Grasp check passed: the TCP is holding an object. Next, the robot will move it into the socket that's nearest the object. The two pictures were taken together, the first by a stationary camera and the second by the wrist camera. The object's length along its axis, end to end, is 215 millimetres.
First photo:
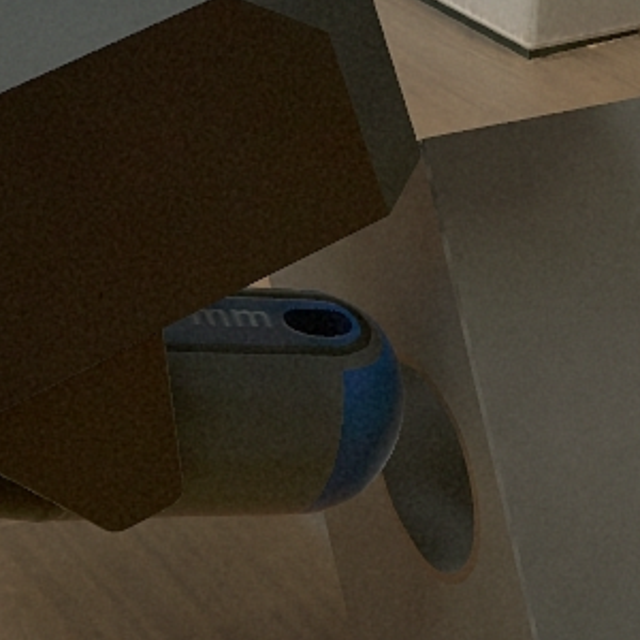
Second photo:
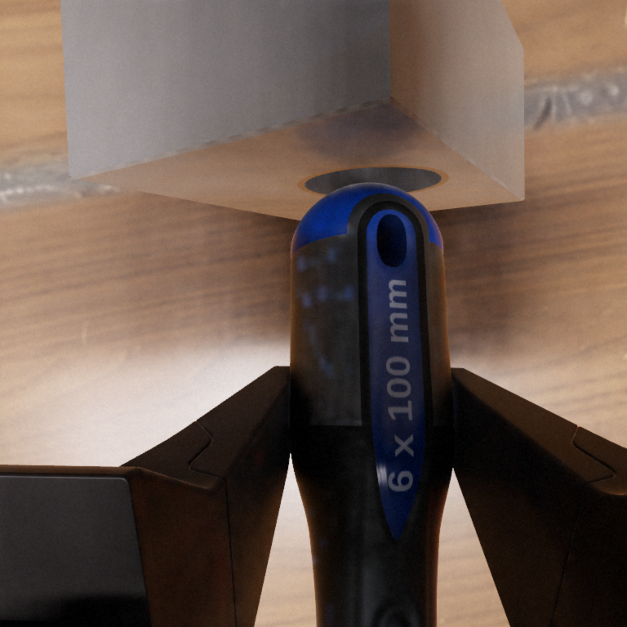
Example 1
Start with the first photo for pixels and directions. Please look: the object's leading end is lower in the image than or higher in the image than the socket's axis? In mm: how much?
higher, 11.6 mm
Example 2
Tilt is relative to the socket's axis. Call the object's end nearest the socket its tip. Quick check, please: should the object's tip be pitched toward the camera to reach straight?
Yes
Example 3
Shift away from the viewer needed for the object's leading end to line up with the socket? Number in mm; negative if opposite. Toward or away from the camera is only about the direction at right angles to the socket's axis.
5.3
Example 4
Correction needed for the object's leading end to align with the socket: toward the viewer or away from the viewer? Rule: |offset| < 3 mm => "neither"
away
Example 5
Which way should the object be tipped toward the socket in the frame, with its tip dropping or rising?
rising
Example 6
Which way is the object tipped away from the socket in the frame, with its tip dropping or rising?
dropping
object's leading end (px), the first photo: (383, 402)
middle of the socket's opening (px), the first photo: (421, 468)
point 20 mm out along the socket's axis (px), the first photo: (306, 502)
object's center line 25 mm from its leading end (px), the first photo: (236, 400)
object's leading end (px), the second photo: (364, 195)
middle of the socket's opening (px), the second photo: (372, 183)
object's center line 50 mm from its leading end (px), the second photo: (370, 414)
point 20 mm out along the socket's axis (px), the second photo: (373, 261)
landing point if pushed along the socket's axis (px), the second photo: (364, 172)
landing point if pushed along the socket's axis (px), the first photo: (414, 394)
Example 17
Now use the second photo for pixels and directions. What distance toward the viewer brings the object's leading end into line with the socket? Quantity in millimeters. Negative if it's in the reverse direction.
-12.6
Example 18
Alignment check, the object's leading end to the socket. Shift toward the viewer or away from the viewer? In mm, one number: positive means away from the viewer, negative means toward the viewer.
12.6
